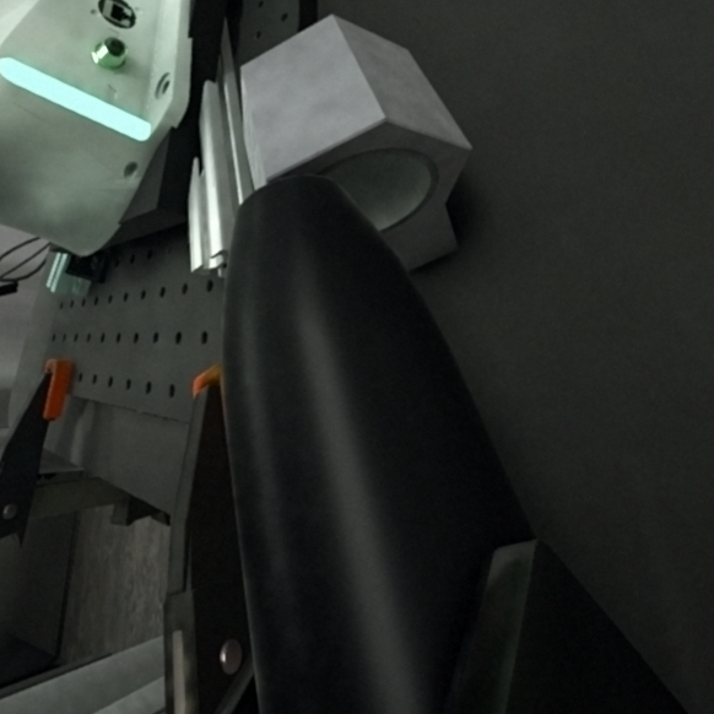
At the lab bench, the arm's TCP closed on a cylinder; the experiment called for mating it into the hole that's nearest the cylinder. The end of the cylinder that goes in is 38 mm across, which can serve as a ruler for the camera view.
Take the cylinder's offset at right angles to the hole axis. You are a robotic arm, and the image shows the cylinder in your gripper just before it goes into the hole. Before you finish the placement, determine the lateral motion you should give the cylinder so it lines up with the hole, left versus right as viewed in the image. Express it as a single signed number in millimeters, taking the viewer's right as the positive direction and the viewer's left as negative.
+18.0 mm

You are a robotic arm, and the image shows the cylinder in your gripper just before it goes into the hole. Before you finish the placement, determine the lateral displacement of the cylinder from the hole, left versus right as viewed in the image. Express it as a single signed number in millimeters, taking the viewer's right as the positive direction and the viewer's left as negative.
-18.0 mm

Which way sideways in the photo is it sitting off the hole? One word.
left

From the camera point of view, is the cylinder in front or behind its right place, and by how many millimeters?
In front, 26.5 mm

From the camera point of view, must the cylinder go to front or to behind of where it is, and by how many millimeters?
To behind, 26.5 mm

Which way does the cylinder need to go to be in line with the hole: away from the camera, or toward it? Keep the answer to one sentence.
It needs to go away from the camera.
